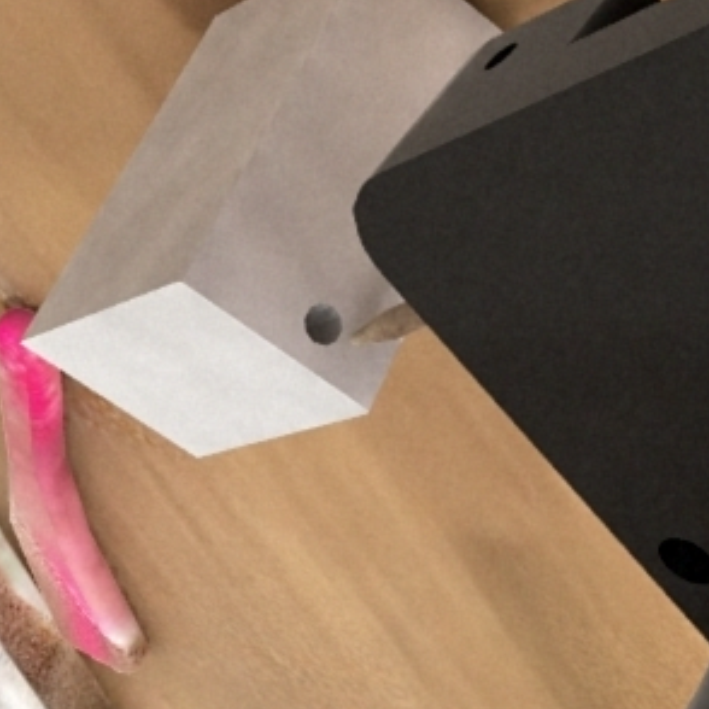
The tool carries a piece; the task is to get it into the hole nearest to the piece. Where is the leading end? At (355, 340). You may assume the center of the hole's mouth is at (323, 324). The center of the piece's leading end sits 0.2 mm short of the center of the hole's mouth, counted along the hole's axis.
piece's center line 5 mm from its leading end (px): (379, 329)
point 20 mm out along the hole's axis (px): (410, 296)
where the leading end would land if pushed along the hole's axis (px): (354, 340)
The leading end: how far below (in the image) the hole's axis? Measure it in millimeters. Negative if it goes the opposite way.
3.1
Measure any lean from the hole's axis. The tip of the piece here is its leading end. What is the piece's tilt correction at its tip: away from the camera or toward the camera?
The tip needs 7.7° away from the camera.
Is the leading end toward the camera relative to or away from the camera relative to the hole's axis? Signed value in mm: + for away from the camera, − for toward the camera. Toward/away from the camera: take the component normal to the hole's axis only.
3.8
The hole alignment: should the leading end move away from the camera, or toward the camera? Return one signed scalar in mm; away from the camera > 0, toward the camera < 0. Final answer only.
-3.8
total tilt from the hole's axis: 8.6°
